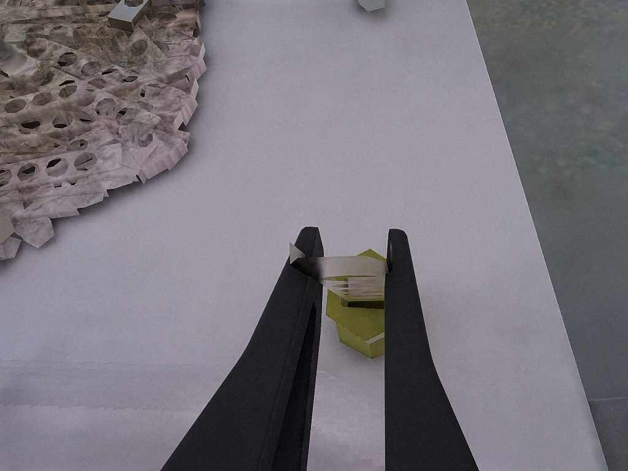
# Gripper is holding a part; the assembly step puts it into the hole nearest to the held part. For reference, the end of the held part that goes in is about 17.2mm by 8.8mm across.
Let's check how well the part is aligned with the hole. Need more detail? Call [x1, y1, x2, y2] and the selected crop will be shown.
[320, 240, 430, 350]
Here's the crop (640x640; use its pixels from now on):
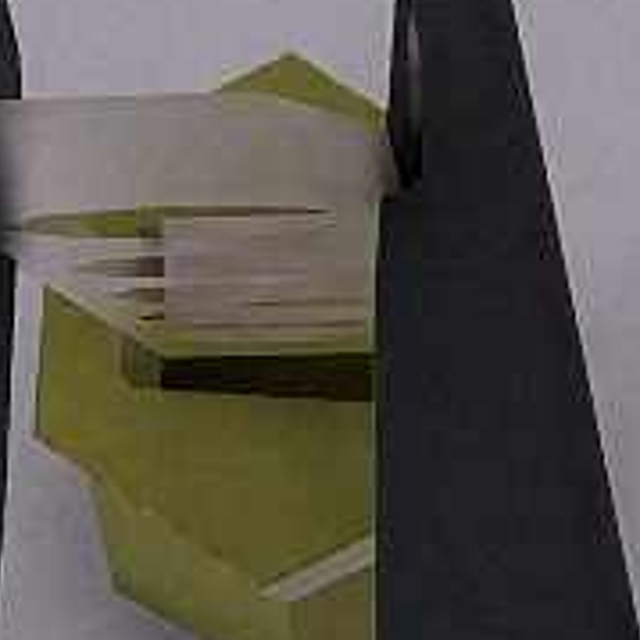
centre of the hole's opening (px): (275, 315)
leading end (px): (303, 284)
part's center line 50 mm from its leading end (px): (242, 169)
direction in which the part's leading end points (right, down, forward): [0.14, 0.18, 0.97]
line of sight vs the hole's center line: 7°
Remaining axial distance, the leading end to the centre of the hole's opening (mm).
Can't tell exactly when looking along the axis: about 0 to 13 mm. A side view would settle it.
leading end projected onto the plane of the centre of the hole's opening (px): (309, 300)
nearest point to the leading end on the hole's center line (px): (267, 300)
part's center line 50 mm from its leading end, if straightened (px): (252, 158)
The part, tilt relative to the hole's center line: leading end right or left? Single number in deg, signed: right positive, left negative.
1
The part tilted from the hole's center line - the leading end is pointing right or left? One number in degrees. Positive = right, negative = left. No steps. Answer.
1
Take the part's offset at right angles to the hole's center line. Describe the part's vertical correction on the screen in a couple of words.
Move it down
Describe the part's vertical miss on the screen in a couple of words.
Too far up
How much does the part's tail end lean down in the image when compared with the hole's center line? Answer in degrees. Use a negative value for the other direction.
1
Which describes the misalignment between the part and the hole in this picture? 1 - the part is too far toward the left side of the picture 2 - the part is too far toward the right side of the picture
2
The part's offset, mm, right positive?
2.0 mm
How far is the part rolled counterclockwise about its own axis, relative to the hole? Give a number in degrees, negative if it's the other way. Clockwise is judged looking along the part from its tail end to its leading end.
5
